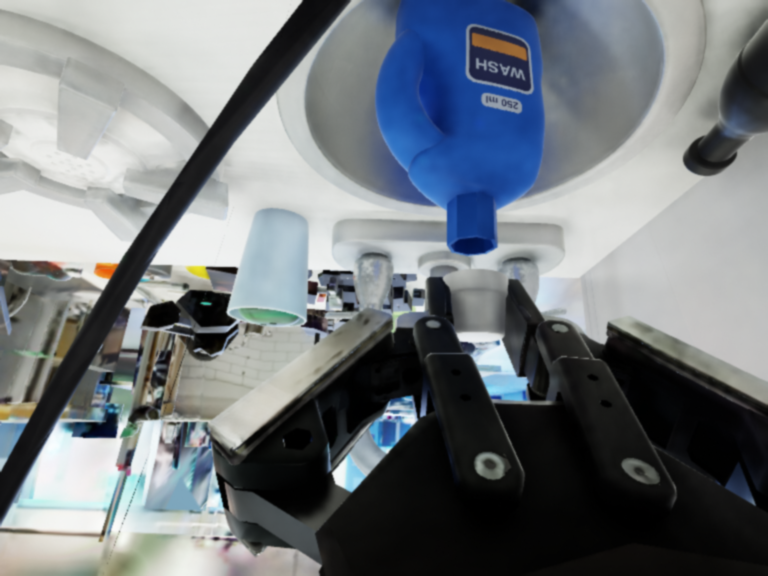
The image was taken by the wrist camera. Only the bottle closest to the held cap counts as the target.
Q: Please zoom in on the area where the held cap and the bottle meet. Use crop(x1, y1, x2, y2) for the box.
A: crop(390, 170, 570, 350)
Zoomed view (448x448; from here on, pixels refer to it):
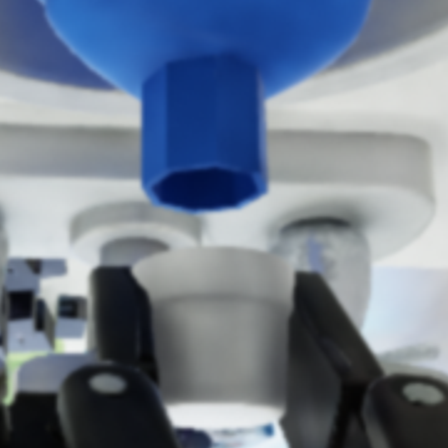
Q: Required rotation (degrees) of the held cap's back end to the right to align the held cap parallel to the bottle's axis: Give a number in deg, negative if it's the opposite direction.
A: 0
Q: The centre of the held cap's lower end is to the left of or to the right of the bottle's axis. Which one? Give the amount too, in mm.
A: Right, 1 mm
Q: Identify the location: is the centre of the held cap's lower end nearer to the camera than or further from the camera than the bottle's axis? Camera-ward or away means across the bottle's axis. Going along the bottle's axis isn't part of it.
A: Further
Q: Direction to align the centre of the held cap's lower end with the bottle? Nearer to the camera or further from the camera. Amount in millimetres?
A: Nearer, 2 mm
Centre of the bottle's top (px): (204, 190)
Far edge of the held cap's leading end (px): (210, 298)
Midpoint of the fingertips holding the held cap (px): (201, 320)
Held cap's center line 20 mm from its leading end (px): (212, 397)
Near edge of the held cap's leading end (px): (209, 244)
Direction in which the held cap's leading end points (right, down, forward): [0.05, -0.95, 0.31]
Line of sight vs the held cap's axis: 71°
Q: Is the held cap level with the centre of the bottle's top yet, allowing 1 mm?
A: No
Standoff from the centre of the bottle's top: 14 mm
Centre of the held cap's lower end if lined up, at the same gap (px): (206, 270)
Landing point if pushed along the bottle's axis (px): (208, 194)
